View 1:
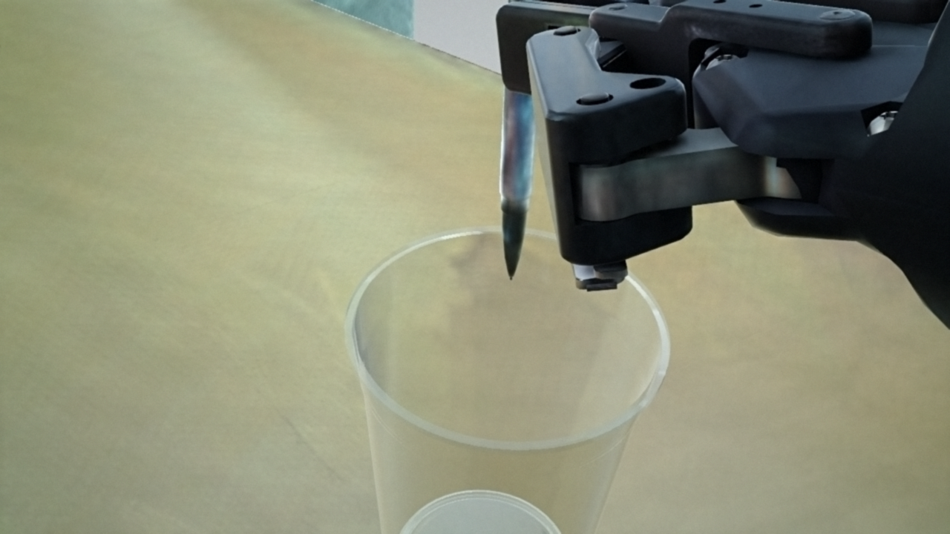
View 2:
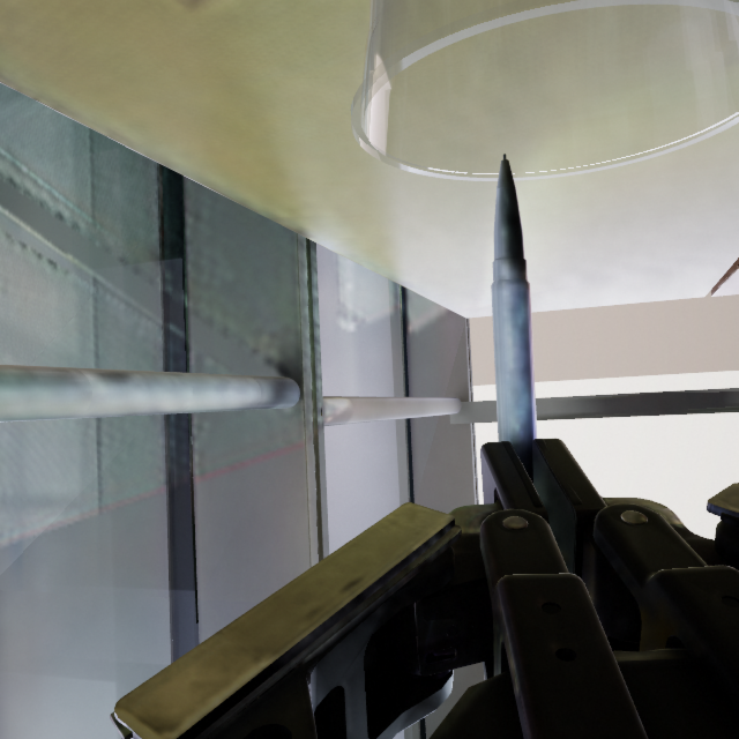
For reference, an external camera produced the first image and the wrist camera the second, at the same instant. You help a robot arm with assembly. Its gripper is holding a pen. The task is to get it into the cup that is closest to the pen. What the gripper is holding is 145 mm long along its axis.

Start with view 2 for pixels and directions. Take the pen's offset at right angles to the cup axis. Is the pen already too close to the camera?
No
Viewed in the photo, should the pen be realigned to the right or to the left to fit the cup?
Right
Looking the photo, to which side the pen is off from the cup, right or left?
Left
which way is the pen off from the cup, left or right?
left
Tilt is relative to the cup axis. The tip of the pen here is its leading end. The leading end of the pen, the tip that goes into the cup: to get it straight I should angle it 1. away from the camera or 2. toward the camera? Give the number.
1
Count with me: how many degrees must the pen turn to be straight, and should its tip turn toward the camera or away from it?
3.2 degrees, away from the camera.
